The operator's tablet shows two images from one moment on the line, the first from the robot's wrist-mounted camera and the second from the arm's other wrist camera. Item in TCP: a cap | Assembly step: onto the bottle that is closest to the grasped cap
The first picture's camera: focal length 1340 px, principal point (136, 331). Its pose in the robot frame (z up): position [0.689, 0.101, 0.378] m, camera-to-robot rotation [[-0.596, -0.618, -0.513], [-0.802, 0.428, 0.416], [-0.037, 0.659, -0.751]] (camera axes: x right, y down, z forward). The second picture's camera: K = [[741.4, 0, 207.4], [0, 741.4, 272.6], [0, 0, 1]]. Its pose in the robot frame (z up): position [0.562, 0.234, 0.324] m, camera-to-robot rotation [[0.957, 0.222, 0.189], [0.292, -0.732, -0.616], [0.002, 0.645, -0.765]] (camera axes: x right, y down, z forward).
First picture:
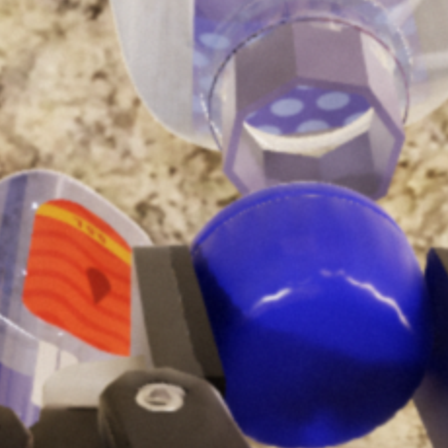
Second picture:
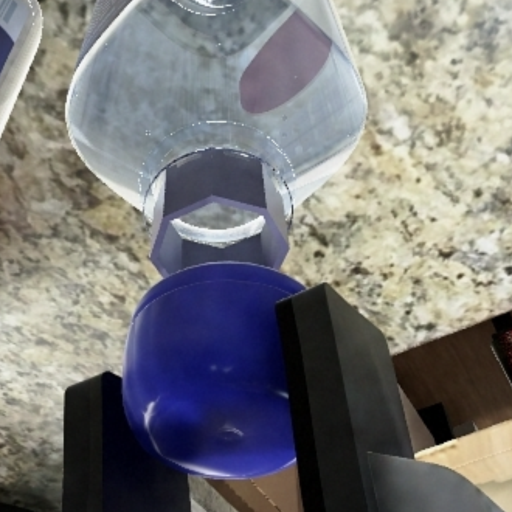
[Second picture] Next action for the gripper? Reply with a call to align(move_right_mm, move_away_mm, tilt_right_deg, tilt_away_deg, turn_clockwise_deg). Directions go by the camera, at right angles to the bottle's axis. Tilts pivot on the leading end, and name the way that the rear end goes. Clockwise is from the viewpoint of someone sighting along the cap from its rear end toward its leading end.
align(-1.5, 4.8, 2, -6, 0)
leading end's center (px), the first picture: (293, 276)
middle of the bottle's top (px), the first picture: (312, 155)
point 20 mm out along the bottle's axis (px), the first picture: (322, 238)
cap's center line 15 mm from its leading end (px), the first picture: (309, 346)
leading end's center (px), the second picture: (229, 325)
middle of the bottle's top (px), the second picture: (218, 253)
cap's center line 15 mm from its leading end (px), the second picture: (228, 404)
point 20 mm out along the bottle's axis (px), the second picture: (220, 327)
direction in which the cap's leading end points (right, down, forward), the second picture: [0.03, -0.72, 0.69]
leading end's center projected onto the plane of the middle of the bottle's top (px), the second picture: (226, 233)
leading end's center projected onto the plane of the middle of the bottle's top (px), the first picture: (284, 172)

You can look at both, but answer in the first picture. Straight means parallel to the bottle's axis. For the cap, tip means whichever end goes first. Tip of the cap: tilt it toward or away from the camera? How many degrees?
Toward, 2.9°
